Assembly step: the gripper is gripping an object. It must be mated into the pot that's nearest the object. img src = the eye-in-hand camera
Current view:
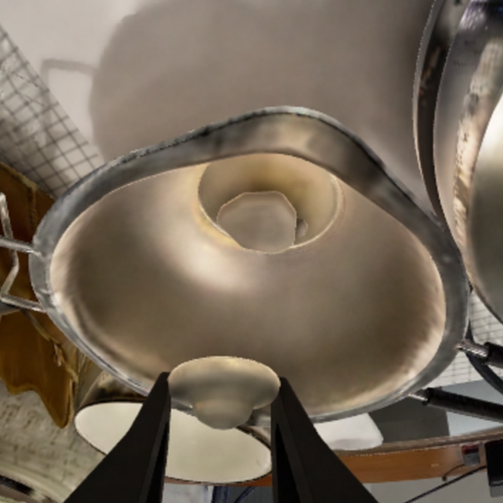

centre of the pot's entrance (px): (246, 331)
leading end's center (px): (223, 377)
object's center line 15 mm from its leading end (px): (222, 421)
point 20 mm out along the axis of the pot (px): (235, 392)
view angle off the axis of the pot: 56°
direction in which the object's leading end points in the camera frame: [0.04, -0.82, 0.57]
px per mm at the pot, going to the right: 3.5
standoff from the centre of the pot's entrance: 4 mm
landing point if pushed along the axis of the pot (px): (225, 366)
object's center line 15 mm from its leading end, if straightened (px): (215, 418)
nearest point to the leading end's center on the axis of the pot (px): (244, 342)

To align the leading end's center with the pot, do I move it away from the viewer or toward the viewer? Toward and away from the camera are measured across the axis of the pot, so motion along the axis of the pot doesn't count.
toward

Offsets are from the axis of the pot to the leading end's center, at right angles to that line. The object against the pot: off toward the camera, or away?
away

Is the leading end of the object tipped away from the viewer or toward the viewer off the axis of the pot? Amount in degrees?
toward, 6°

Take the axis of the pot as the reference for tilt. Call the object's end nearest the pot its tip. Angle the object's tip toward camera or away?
away

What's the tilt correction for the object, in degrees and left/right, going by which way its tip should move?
9° right

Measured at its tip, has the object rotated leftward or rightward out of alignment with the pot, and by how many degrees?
Leftward, 9°
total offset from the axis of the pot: 23 mm
